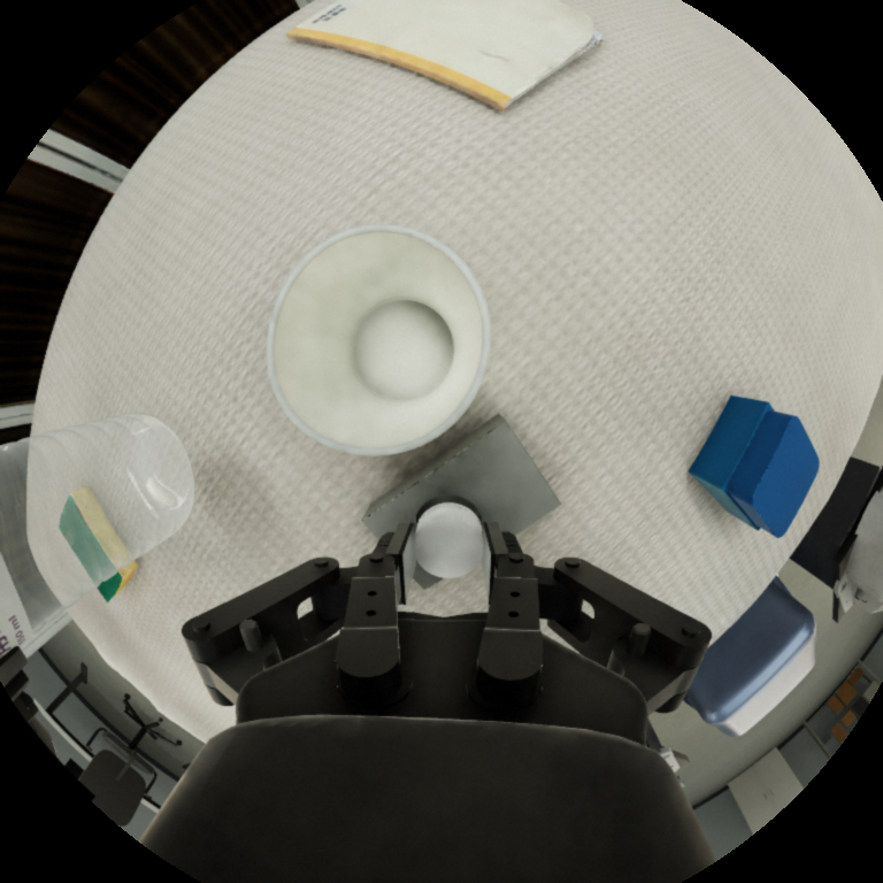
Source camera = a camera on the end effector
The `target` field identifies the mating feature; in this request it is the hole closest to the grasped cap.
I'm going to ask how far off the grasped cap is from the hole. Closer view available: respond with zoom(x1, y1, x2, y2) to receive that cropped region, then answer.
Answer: zoom(380, 460, 520, 600)
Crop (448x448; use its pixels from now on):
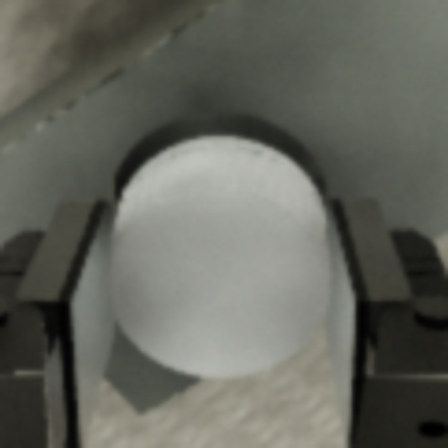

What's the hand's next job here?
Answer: It's lined up and straight, so guide it straight in.

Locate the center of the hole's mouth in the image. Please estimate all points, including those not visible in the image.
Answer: (219, 213)

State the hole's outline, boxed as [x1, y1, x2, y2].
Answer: [108, 112, 329, 306]

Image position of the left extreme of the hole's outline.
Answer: (108, 213)

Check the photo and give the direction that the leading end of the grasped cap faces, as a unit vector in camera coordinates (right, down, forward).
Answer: [0.04, -0.19, 0.98]

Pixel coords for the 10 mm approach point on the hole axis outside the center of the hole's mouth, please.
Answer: (219, 242)

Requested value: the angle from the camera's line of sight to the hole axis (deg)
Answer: 26°

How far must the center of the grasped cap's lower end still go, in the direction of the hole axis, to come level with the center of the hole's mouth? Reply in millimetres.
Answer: 7.0 mm
